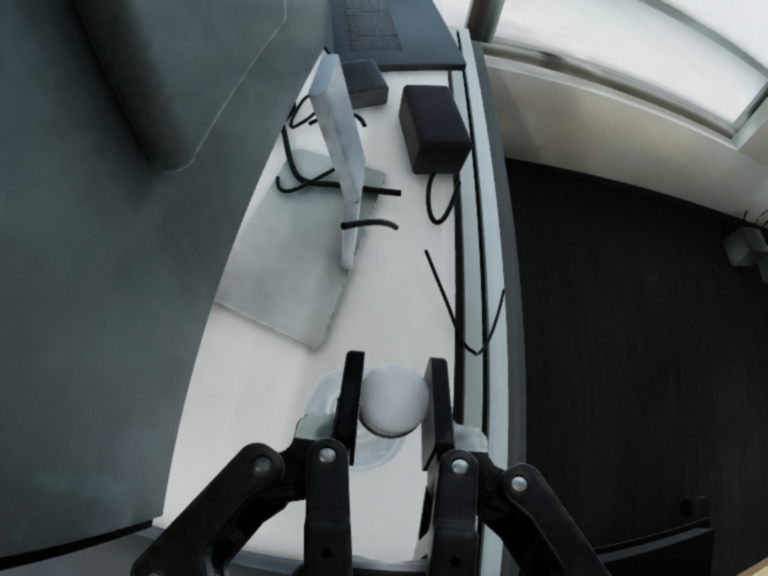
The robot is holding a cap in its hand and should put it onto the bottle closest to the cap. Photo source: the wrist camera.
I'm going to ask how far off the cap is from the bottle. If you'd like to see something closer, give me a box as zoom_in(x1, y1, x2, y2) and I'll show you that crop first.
zoom_in(320, 320, 470, 470)
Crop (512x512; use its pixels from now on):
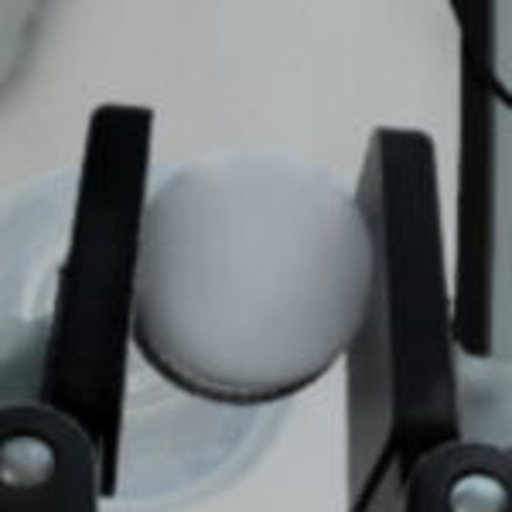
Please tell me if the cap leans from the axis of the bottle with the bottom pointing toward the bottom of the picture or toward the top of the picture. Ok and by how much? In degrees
1 degree down
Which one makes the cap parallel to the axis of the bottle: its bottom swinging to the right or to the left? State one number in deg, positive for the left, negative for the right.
0
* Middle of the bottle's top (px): [126, 308]
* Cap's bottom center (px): [240, 286]
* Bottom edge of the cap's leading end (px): [241, 405]
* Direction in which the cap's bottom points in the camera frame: [-0.07, 0.42, 0.90]
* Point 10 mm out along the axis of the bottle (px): [126, 300]
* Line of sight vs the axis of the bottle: 6 degrees
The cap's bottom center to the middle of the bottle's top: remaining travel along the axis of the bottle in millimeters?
Can't tell exactly when looking along the axis: about 12 to 30 mm. A side view would settle it.
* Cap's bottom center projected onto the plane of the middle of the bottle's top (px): [223, 309]
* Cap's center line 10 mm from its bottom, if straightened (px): [249, 275]
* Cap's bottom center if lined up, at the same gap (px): [127, 285]
